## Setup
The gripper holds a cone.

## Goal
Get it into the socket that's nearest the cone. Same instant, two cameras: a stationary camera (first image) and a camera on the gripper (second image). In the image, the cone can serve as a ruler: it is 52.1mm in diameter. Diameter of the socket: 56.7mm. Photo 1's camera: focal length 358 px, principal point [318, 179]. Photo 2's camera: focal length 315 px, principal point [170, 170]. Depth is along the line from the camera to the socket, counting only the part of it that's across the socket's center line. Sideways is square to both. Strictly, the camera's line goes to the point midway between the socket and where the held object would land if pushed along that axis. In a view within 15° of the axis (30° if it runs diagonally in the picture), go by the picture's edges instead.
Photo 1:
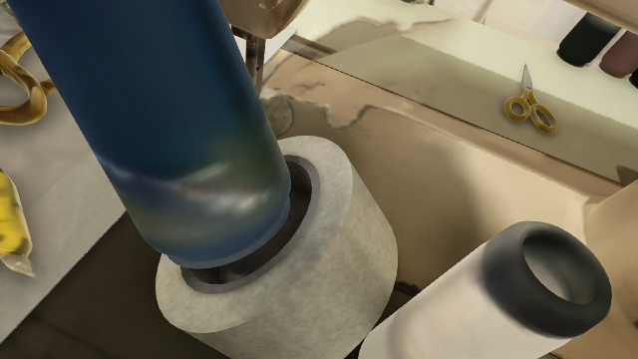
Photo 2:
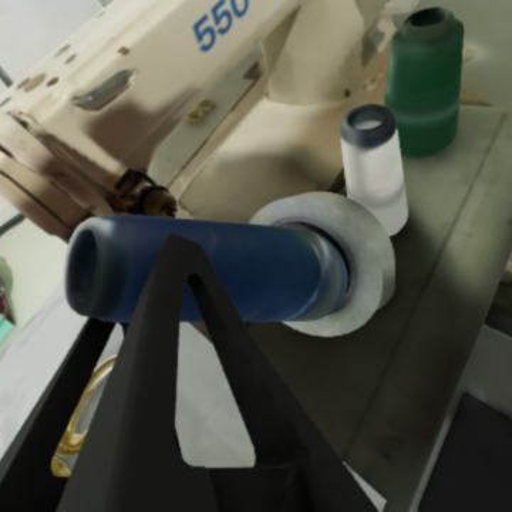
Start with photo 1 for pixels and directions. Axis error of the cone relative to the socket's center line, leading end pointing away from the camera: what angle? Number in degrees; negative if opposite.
4
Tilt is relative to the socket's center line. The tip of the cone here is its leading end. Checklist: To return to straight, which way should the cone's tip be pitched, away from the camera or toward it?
The tip should be pitched 4° toward the camera.
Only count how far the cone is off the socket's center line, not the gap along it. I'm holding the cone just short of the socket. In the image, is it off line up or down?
down
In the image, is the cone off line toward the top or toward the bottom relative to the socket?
Toward the bottom
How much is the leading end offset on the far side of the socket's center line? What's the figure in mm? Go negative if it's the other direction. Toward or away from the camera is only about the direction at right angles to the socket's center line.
-3.8
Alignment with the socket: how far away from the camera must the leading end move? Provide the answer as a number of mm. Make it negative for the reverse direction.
3.8
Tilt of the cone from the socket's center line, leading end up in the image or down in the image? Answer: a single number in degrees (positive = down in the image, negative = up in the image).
17
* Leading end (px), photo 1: [228, 218]
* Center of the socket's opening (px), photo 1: [247, 215]
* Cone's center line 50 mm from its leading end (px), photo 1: [163, 85]
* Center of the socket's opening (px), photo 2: [301, 265]
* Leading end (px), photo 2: [307, 272]
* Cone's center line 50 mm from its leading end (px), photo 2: [258, 270]
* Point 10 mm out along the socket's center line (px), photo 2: [295, 269]
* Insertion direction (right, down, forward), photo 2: [0.68, -0.04, 0.74]
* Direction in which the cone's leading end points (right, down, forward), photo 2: [0.77, 0.21, 0.60]
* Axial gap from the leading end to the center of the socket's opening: 7.3 mm
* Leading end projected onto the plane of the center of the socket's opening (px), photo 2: [312, 269]
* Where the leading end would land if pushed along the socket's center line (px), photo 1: [240, 230]
